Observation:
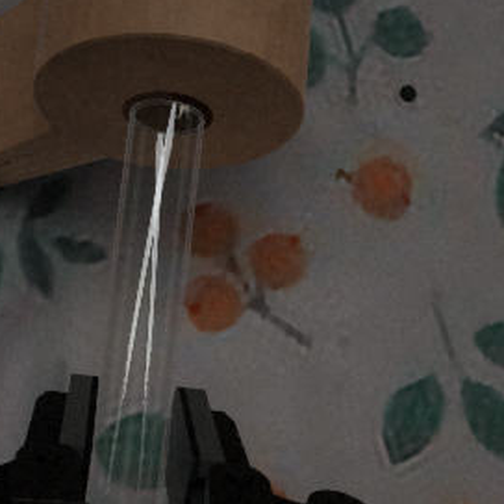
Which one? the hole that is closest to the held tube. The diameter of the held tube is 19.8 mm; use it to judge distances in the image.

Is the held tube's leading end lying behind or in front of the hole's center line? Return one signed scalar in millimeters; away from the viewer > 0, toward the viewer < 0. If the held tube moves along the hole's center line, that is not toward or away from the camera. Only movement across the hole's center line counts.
-1.7
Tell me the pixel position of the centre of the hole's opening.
(167, 115)
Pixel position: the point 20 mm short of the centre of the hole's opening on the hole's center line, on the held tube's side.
(160, 187)
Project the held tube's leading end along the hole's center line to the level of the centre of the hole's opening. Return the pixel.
(167, 112)
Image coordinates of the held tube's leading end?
(167, 116)
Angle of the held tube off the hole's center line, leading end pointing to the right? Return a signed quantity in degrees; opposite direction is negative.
1
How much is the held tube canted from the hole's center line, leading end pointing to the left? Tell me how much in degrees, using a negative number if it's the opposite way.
-1
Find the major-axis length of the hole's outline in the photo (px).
92
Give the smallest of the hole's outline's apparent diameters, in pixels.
44
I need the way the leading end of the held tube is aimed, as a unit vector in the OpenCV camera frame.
[0.11, -0.99, 0.11]
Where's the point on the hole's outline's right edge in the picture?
(212, 119)
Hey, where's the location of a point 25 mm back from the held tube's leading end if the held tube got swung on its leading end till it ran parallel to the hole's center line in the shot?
(158, 208)
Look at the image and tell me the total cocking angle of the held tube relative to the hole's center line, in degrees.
2
